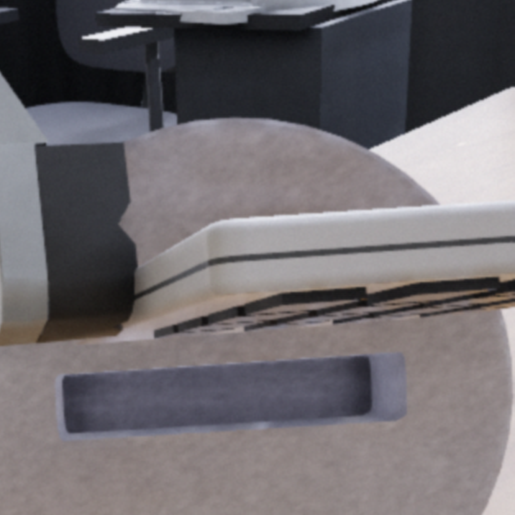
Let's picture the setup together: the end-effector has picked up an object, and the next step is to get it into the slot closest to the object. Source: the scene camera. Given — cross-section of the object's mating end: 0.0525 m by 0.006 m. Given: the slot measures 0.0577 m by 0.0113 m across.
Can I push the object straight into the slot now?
No. Tilt the object's rear end 10° left, pivoting on its leading end. Shift the object 12.9 mm down in the image. Then guide it straight in.
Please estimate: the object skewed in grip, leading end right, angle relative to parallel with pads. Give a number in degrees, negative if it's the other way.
1
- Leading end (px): x=243, y=312
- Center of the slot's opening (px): x=228, y=397
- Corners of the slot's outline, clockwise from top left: x=53, y=374, x=405, y=351, x=408, y=420, x=58, y=441
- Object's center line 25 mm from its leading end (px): x=298, y=299
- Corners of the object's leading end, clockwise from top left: x=73, y=305, x=407, y=279, x=409, y=318, x=76, y=345
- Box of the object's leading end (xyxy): [73, 279, 409, 345]
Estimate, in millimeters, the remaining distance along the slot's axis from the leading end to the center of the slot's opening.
Can't tell exactly when looking along the axis: about 7 to 28 mm. A look from the side would settle it.
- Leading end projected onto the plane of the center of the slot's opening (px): x=229, y=319
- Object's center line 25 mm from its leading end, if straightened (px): x=263, y=301
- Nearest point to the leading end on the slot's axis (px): x=242, y=399
